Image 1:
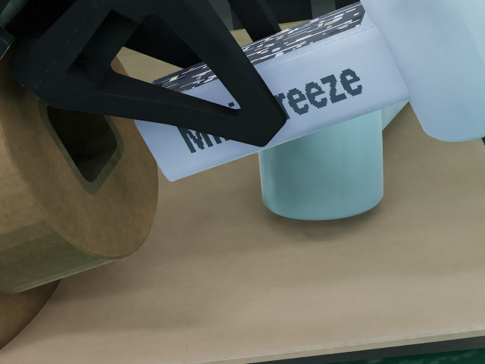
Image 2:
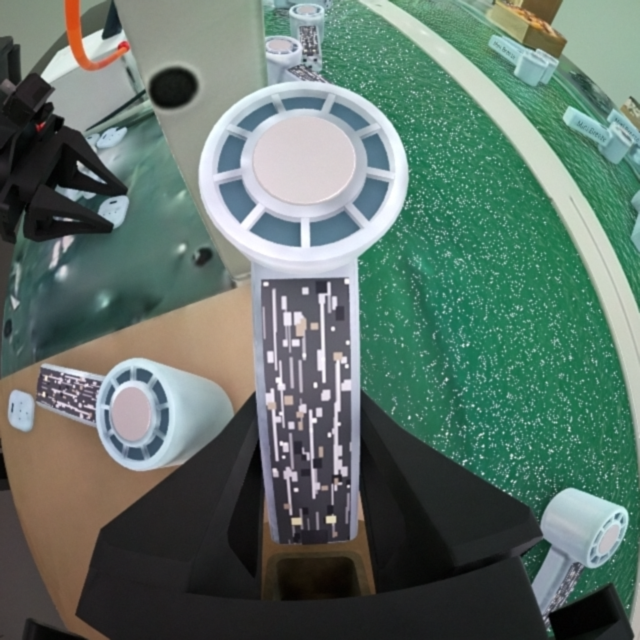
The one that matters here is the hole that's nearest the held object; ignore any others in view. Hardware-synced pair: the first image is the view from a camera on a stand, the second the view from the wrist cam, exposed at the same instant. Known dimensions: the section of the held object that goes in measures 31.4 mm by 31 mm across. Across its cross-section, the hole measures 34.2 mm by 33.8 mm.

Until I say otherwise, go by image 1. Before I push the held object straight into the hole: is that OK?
Not yet. Shift the held object 11.4 mm up in the image and 4.2 mm closer to the camera. Then guide it straight in.
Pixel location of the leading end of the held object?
(162, 130)
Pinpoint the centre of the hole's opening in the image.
(82, 127)
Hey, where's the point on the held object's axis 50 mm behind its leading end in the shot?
(282, 86)
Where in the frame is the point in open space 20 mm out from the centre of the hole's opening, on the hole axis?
(126, 110)
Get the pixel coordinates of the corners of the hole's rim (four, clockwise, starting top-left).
(76, 69), (120, 143), (89, 187), (42, 110)
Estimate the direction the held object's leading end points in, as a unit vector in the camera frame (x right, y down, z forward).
[-0.86, 0.29, 0.41]
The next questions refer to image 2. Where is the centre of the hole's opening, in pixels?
(316, 585)
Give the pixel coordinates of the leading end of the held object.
(313, 519)
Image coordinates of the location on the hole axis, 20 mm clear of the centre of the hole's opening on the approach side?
(315, 554)
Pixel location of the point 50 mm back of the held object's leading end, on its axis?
(307, 401)
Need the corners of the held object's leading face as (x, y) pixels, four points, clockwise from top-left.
(275, 498), (347, 495), (359, 541), (270, 545)
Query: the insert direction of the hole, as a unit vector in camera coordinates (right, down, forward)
[0.01, 1.00, 0.05]
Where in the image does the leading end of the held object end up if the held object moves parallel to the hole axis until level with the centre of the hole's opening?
(314, 565)
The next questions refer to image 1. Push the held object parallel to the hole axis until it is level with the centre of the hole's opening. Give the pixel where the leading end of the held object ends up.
(99, 154)
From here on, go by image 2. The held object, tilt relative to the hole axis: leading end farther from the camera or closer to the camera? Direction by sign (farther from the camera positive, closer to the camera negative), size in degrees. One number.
-1
